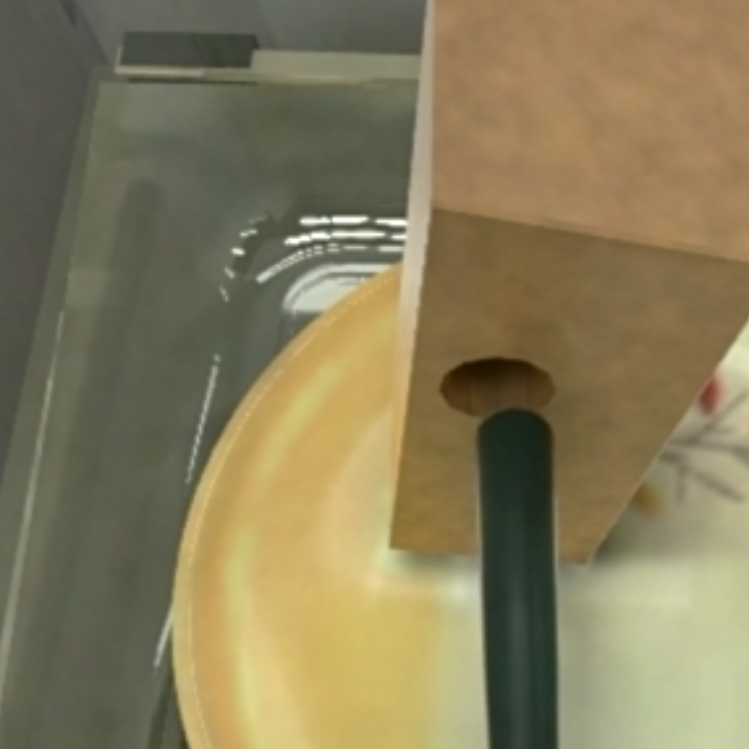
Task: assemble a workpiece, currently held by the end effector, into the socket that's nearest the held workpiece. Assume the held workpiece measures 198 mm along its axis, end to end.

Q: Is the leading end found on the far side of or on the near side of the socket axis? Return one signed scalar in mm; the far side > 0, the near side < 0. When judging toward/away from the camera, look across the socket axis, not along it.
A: 6.1

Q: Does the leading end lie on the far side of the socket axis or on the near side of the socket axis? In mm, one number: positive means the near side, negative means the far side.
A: -6.1
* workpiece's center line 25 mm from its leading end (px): (517, 550)
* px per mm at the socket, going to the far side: 3.7
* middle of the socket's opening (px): (497, 390)

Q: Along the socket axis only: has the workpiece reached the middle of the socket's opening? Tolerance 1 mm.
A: yes
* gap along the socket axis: 0.8 mm

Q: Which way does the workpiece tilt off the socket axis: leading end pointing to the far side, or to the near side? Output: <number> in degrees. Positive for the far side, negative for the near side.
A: 2

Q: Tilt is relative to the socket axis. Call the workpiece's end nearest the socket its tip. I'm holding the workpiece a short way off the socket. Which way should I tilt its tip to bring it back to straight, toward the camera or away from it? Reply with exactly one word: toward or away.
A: toward
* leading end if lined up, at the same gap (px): (497, 394)
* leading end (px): (514, 416)
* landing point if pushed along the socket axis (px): (514, 411)

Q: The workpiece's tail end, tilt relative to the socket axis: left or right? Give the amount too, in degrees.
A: 1° right
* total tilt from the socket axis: 2°
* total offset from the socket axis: 6.7 mm
